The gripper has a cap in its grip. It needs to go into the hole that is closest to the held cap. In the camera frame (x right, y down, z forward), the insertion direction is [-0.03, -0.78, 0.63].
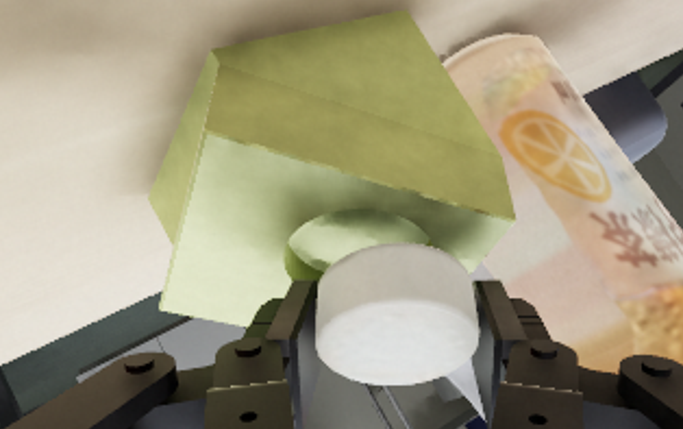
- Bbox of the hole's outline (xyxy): [283, 209, 434, 305]
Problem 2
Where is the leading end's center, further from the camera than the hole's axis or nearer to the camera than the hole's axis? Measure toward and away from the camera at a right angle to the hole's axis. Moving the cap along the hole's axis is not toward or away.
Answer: Nearer
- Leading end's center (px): x=394, y=291
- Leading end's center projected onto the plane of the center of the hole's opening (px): x=392, y=255
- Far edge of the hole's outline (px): x=362, y=305
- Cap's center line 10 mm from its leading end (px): x=396, y=324
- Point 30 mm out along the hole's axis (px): x=360, y=360
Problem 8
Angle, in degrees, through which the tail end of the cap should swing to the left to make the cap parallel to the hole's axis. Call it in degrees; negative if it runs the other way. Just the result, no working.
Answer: 0
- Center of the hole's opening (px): x=359, y=261
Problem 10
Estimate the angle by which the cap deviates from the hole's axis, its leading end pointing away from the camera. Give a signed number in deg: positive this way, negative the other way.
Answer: -1
